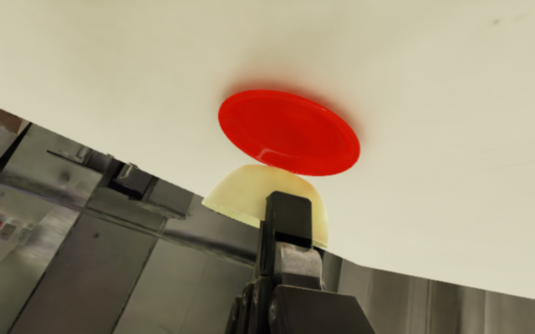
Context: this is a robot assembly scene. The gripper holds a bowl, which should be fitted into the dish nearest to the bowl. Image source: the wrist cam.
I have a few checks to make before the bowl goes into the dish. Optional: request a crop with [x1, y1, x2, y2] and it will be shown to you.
[180, 40, 450, 310]
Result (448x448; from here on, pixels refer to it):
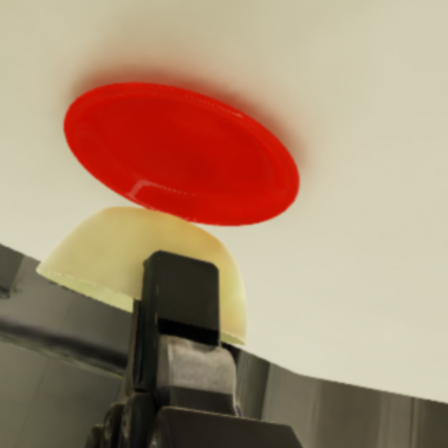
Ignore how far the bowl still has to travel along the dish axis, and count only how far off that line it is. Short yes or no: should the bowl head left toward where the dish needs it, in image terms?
Yes
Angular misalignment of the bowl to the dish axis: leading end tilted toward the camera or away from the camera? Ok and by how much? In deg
toward, 5°
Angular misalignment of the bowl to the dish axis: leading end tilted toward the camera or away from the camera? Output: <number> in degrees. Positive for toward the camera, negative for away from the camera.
5
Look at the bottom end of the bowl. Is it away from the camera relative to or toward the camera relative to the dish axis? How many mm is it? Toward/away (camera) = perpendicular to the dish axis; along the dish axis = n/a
away, 4 mm
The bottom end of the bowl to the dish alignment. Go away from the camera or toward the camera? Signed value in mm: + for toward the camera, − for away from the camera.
4
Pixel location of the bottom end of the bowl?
[168, 224]
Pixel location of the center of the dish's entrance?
[173, 168]
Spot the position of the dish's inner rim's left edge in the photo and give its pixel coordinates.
[72, 136]
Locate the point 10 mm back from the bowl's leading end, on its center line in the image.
[160, 248]
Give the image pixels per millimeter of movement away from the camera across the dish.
1.2
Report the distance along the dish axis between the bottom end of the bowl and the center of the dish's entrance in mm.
23 mm
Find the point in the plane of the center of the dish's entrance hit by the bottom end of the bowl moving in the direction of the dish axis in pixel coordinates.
[183, 176]
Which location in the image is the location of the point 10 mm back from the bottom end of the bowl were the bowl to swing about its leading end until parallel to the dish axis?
[160, 247]
